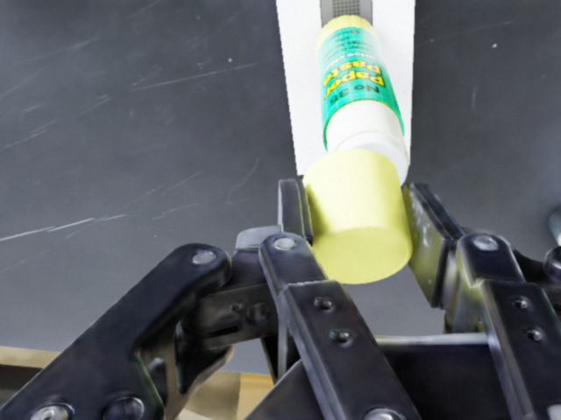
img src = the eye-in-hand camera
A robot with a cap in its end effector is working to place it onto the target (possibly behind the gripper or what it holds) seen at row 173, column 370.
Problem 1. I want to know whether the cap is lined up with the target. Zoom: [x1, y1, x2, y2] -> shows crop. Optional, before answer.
[180, 70, 420, 310]
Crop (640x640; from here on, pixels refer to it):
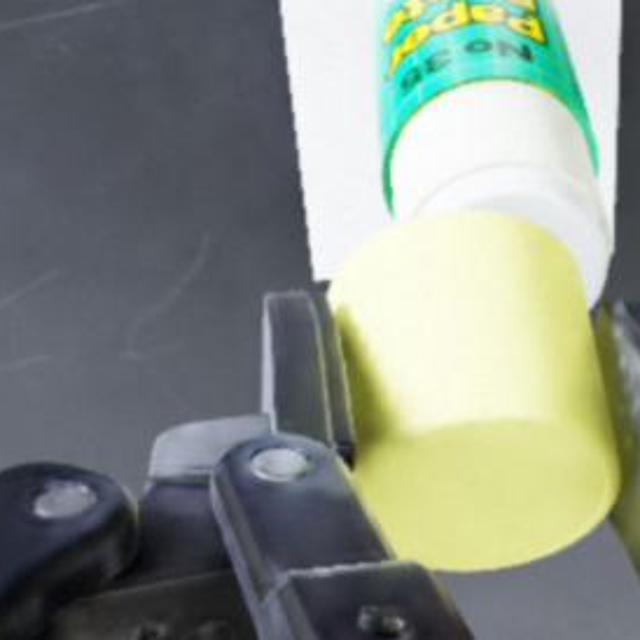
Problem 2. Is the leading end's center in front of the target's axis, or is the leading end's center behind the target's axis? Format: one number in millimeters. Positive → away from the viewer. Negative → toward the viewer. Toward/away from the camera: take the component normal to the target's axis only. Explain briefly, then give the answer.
Leading end at (453, 300), target at (508, 275)
Gap along the axis ≈ 8.2 mm
Pushed straight on, it lands at (448, 262)
Its miss has a component of 22.8 px toward the viewer
Scale that way ≈ 6.61 px/mm
Offset = 22.8 / 6.61 = 3.4 mm
Answer: -3.4
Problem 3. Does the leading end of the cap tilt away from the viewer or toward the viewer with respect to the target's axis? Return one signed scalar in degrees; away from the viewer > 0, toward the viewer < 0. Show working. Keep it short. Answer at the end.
If it were straight, the cap would be seen about 36° from end-on
It's seen about 48° from end-on
Its rear end leans 48 - 36 = 12° away from the viewer, so its leading end points toward the viewer
Answer: -12
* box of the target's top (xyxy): [408, 189, 609, 354]
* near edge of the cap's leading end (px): (437, 211)
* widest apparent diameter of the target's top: 202 px
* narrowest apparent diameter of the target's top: 160 px
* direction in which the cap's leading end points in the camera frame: [-0.02, -0.77, 0.64]
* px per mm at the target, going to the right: 8.1
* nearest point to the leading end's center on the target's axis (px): (515, 314)
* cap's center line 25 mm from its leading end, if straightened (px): (471, 437)
